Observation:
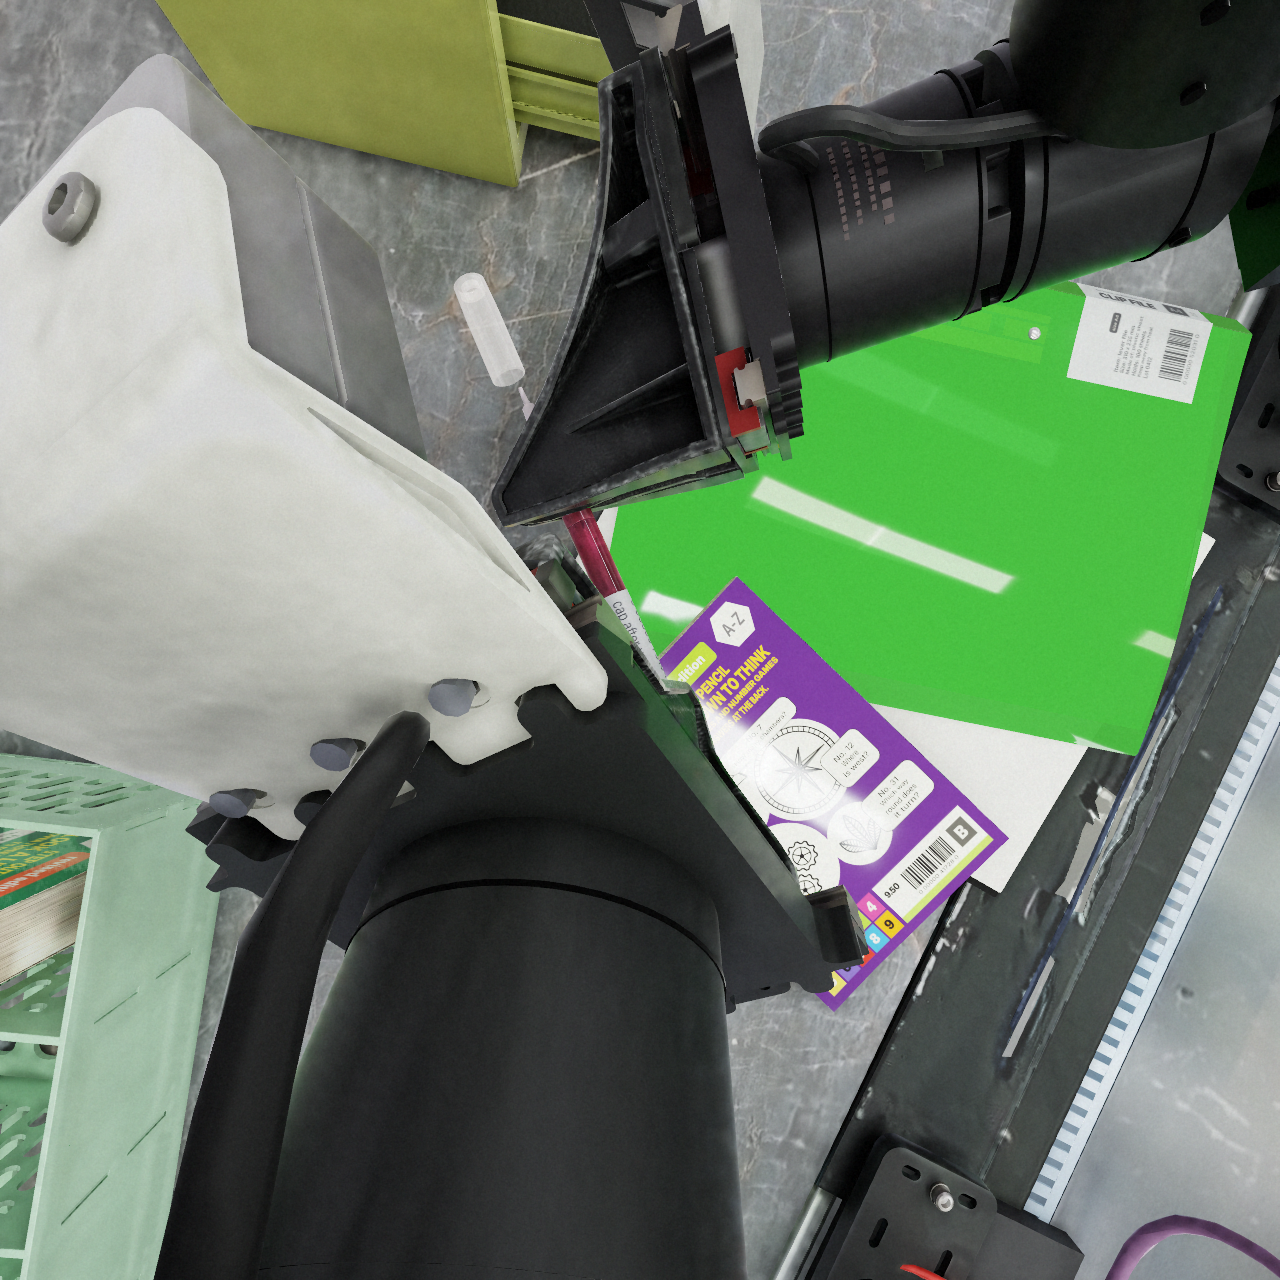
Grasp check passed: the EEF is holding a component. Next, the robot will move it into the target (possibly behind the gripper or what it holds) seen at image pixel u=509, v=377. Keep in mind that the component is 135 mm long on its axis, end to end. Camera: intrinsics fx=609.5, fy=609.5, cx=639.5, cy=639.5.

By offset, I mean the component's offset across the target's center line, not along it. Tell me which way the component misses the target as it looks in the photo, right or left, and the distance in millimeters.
Right, 1.9 millimeters

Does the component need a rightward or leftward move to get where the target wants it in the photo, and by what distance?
Leftward, 1.9 mm
